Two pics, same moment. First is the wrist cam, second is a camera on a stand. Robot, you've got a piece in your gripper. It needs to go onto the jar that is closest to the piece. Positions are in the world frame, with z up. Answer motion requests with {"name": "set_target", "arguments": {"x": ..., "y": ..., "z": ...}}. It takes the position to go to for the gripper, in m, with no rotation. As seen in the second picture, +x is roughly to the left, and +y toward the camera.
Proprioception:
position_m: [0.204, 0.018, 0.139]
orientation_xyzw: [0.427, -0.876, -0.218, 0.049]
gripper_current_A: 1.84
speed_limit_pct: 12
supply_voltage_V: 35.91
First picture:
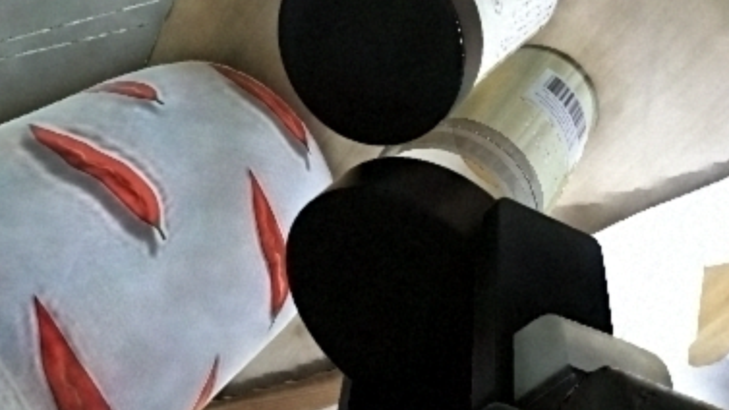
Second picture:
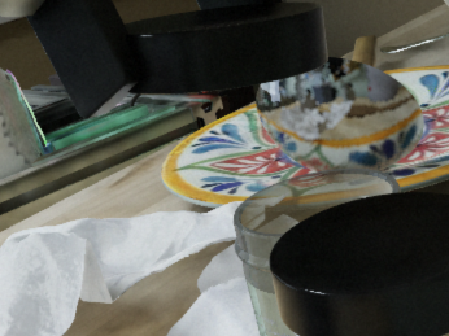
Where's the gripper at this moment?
[0.204, 0.018, 0.139]
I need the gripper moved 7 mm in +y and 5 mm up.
{"name": "set_target", "arguments": {"x": 0.204, "y": 0.025, "z": 0.144}}
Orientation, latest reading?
[0.427, -0.876, -0.218, 0.049]
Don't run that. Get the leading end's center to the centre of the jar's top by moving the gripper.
{"name": "set_target", "arguments": {"x": 0.188, "y": 0.005, "z": 0.097}}
